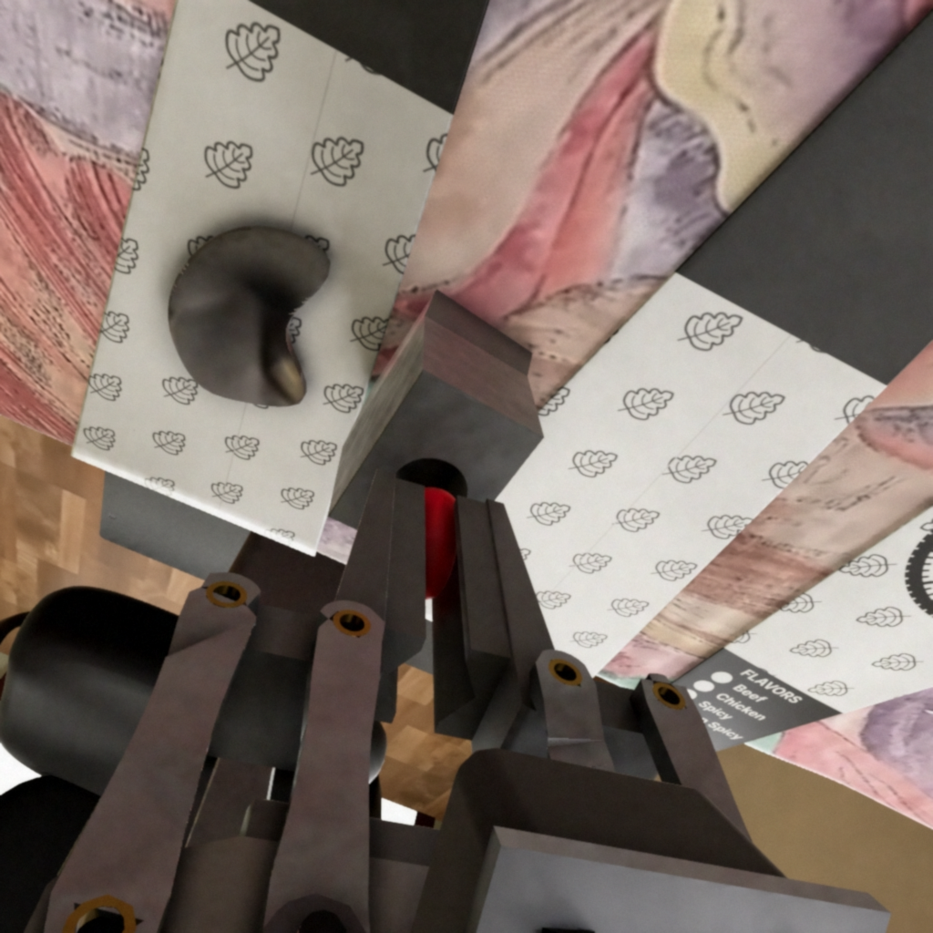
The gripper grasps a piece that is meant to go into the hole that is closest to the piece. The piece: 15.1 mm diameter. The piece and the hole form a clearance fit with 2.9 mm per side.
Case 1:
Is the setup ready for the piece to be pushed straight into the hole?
Yes. It's lined up and straight, so slide it straight in.
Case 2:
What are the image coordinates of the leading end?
(430, 511)
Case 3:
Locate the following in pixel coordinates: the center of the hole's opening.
(429, 491)
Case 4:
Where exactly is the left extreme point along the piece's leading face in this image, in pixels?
(400, 510)
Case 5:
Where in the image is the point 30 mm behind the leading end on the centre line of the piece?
(427, 588)
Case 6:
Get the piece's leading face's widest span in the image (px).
59 px
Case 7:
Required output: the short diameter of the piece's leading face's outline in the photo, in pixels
48 px
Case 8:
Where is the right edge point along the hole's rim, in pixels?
(467, 491)
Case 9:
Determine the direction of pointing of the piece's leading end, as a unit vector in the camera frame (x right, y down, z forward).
[-0.02, -0.52, 0.85]
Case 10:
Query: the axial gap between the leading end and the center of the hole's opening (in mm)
10.0 mm
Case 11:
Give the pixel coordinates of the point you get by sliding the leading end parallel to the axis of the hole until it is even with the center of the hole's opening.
(430, 489)
